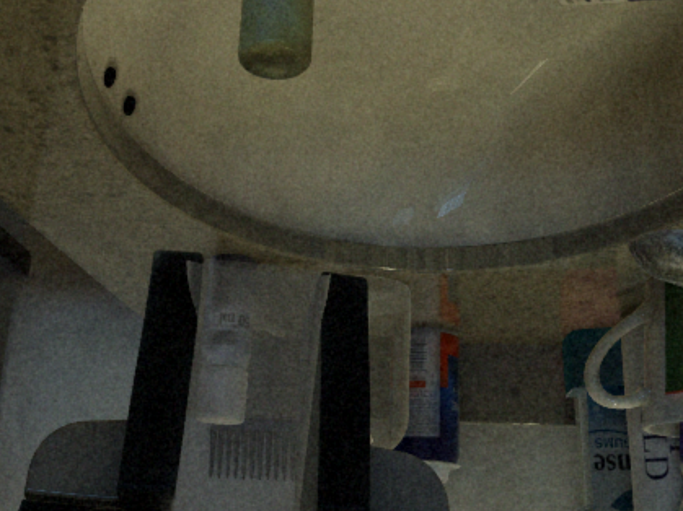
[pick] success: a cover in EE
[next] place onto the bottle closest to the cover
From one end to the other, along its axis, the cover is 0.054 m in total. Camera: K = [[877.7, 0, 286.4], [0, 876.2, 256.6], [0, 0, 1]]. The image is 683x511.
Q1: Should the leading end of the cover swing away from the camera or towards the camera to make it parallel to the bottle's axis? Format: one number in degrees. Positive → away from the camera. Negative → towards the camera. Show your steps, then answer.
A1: If it were straight, the cover would be seen about 72° from end-on
It's seen about 93° from end-on
Its back end leans 93 - 72 = 21° away from the camera, so its leading end points towards the camera
=> 21
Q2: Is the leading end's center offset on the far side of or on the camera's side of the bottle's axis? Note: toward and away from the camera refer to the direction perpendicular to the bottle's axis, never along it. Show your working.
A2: Leading end at (258, 266), bottle at (274, 64)
Gap along the axis ≈ 35.7 mm
Pushed straight on, it lands at (273, 55)
Its miss has a component of 8.6 px towards the camera
Scale that way ≈ 3.25 px/mm
Offset = 8.6 / 3.25 = 2.6 mm
=> camera's side
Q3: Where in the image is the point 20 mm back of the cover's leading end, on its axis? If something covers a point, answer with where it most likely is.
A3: (245, 400)
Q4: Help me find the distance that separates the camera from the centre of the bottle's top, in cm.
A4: 14.7 cm
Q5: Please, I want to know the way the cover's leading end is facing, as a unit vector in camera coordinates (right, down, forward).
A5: [0.10, -0.99, -0.04]
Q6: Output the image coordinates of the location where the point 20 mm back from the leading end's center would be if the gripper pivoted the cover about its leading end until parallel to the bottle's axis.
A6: (248, 401)
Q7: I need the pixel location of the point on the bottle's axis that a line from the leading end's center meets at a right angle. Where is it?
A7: (259, 271)
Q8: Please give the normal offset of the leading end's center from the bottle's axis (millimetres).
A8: 2.7
